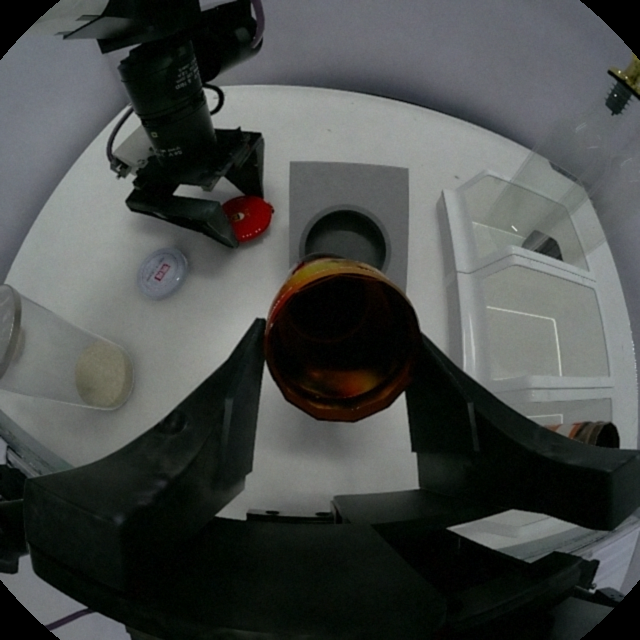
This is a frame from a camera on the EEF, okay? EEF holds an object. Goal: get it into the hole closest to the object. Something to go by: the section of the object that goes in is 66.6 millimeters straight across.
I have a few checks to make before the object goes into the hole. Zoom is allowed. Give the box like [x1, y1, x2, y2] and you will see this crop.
[210, 150, 460, 400]
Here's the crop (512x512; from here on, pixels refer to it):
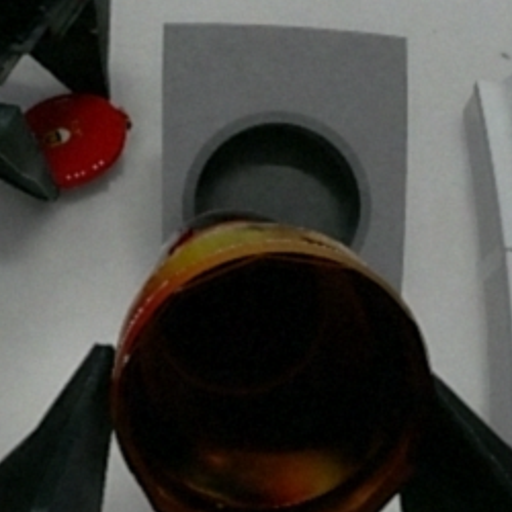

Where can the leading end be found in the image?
(232,288)

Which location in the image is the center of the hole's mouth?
(279,206)

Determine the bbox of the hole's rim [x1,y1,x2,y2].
[193, 122, 360, 289]

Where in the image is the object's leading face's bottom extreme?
(231,361)

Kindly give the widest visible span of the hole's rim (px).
168

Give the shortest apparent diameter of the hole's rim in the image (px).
166

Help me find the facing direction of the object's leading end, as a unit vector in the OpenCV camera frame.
[-0.05, -0.27, 0.96]

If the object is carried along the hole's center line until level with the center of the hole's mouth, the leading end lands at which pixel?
(231,288)

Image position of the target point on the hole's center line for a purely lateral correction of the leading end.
(279,206)

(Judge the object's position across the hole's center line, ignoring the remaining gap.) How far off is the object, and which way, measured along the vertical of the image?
33.8 mm toward the bottom

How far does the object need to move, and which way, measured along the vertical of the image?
33.8 mm toward the top

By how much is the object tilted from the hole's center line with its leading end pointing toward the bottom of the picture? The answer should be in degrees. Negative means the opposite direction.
-0.9
